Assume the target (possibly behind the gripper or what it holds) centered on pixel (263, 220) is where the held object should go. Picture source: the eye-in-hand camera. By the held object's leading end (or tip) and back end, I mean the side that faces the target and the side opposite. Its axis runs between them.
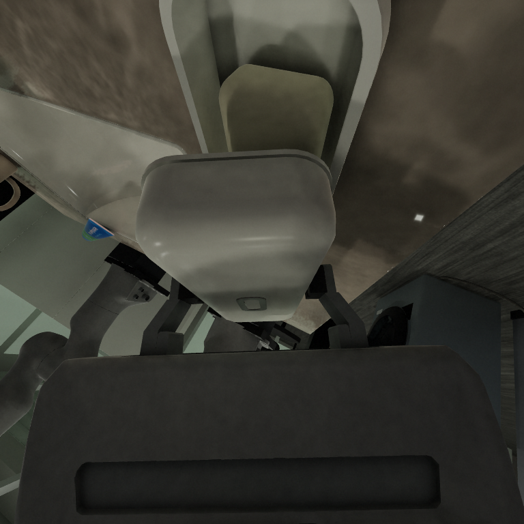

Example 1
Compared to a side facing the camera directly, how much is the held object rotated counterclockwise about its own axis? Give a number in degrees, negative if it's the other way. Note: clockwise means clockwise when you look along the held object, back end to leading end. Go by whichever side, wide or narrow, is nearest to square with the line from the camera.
5
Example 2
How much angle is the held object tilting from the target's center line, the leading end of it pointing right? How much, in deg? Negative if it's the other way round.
-27
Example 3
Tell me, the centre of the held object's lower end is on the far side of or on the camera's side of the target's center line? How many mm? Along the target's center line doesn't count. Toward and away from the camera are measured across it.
16.1 mm to the far side
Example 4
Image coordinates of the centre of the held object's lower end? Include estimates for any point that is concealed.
(252, 261)
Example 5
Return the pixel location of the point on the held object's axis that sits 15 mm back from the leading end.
(252, 284)
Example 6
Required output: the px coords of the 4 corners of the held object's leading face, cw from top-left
(118, 158), (345, 145), (293, 293), (225, 295)
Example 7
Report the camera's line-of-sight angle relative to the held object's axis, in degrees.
66
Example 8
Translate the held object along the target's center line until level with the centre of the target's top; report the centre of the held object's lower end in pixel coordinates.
(266, 237)
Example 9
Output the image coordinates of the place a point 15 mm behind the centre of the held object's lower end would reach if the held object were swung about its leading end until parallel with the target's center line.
(240, 282)
